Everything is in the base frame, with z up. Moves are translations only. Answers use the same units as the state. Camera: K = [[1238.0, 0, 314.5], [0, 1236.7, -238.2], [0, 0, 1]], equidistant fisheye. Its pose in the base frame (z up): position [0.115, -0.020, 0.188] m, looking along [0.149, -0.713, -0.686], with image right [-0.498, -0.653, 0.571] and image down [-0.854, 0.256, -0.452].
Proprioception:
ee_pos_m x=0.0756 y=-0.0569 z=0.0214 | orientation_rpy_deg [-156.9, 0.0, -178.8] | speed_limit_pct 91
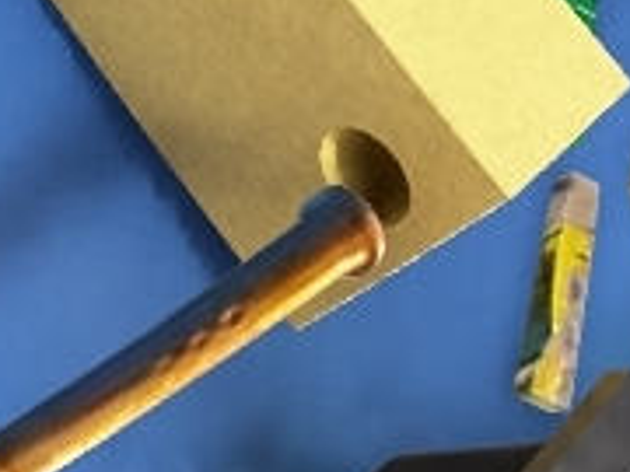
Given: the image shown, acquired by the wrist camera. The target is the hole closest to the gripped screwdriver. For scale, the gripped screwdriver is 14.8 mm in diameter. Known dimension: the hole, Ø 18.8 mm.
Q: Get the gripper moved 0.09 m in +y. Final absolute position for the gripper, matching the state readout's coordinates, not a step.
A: x=0.0756 y=0.0331 z=0.0214
